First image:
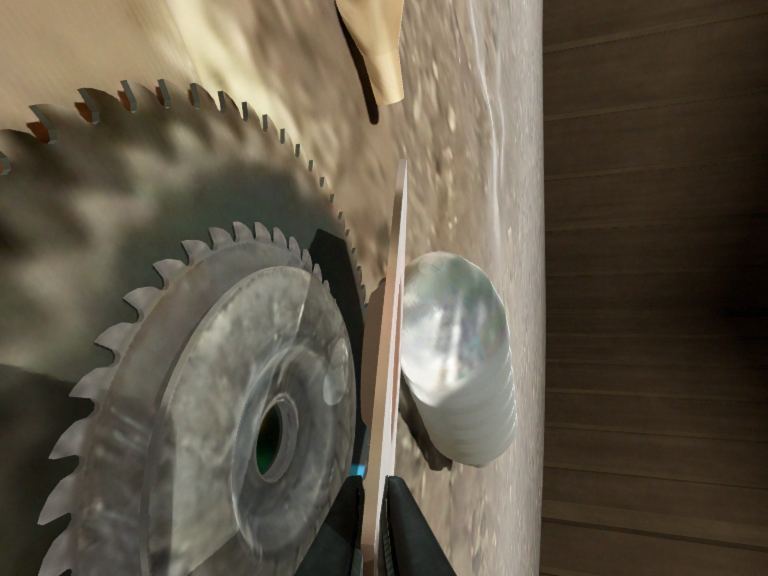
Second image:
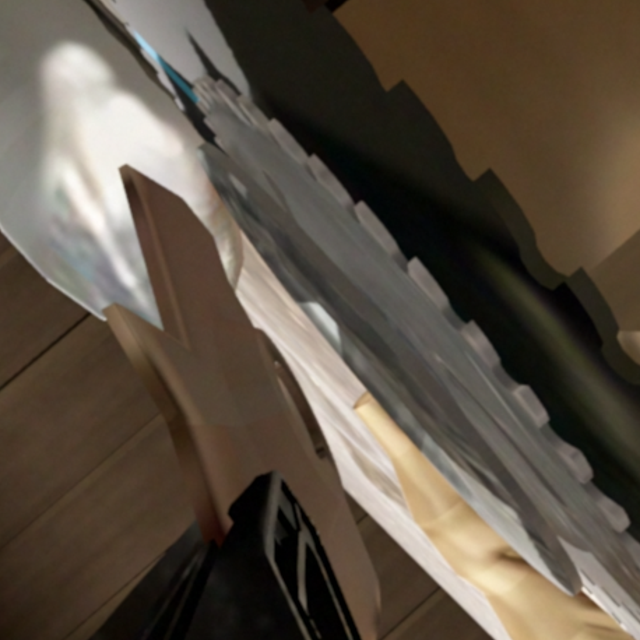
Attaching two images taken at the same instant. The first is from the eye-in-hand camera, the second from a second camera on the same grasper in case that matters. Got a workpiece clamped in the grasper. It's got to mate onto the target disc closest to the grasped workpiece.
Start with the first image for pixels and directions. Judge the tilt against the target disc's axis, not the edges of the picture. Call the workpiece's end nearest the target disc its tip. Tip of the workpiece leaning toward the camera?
Yes

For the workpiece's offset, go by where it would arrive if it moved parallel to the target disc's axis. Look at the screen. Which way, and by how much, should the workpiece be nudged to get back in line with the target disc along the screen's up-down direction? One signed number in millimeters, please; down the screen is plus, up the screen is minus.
+22 mm

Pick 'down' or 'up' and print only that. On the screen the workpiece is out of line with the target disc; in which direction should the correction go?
down

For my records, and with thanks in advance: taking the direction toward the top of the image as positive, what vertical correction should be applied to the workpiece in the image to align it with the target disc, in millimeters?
-22 mm

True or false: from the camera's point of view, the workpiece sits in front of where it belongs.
False

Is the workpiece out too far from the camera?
Yes

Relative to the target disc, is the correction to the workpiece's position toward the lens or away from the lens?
Toward the lens
